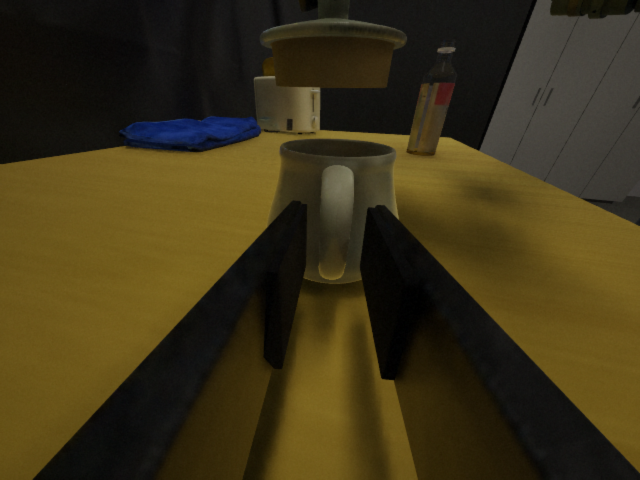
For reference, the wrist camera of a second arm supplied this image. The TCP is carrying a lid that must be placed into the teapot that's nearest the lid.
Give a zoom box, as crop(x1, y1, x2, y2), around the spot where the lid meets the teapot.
crop(250, 0, 460, 210)
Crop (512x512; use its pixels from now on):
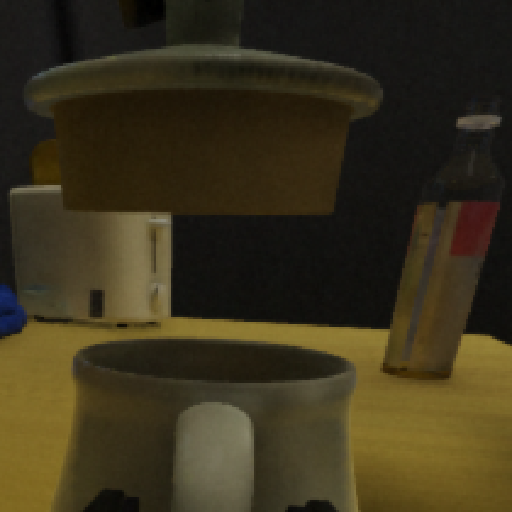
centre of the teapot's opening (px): (213, 356)
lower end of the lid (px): (197, 211)
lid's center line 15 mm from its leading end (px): (200, 111)
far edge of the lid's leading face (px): (199, 210)
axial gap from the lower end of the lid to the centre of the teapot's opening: 27 mm
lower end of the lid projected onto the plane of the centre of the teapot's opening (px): (190, 355)
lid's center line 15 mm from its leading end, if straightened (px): (202, 112)

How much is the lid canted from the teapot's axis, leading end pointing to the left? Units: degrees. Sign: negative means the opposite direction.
-1

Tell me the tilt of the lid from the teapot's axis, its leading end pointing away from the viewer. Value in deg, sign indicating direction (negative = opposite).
+4

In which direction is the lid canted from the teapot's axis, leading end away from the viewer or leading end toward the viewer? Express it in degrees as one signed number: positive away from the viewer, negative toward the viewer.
+4
